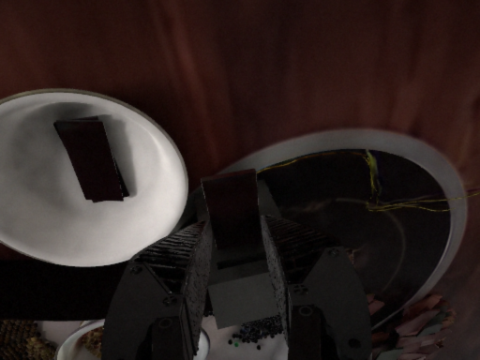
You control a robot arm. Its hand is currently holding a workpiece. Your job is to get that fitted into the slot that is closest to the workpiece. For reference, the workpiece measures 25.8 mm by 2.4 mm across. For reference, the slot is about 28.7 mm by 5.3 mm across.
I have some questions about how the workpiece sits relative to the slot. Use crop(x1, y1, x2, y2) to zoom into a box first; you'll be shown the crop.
crop(160, 150, 330, 320)
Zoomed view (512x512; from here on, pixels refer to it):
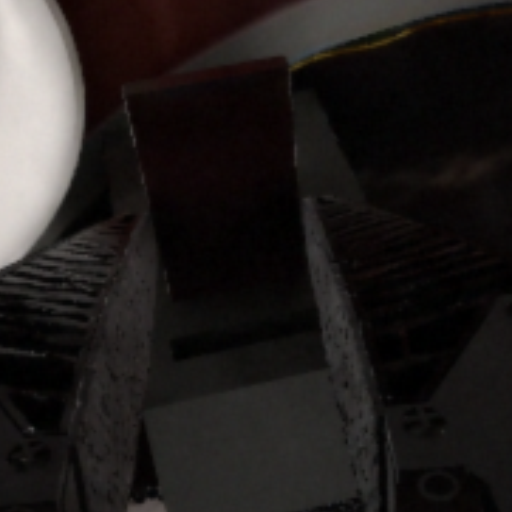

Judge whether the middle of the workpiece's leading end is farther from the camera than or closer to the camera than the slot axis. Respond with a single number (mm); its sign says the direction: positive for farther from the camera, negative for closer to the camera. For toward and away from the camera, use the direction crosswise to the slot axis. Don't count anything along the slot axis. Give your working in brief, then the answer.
Leading end at [238, 286], slot at [248, 333]
Gap along the axis ≈ 2.7 mm
Pushed straight in, it lands at [239, 295]
Its miss has a component of 38.4 px farther from the camera
Scale that way ≈ 4.07 px/mm
Offset = 38.4 / 4.07 = 9.4 mm
Answer: 9.4

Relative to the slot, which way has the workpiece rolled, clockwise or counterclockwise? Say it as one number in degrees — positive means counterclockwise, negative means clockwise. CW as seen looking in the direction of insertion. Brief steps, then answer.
Across its leading end, its midline runs from [171, 299] to [304, 273]
Matched to the slot, that would run from [171, 301] to [303, 270]
So it's rolled about 3° clockwise
Answer: -3

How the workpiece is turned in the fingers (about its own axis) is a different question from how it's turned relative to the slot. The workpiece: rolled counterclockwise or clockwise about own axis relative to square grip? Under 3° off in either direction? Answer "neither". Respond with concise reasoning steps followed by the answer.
Across its leading end, its midline runs from [171, 299] to [304, 273]
Square in the fingers, that would run from [170, 292] to [305, 279]
So it's rolled about 7° counterclockwise
Answer: Counterclockwise

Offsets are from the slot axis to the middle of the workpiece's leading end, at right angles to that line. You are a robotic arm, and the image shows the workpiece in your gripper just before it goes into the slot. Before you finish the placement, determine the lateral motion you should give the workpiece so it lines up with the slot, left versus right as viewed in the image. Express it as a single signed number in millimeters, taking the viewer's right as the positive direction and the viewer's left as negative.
+0.8 mm

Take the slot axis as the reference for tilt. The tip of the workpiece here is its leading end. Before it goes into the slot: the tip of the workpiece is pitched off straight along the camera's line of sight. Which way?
Away from the lens

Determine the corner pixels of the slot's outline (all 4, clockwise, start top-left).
[169, 339], [320, 305], [328, 327], [173, 361]

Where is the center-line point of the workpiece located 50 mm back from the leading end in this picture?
[210, 99]

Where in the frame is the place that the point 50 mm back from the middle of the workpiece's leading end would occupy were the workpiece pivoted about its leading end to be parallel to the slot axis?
[208, 68]

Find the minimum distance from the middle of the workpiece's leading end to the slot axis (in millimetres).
9.5 mm
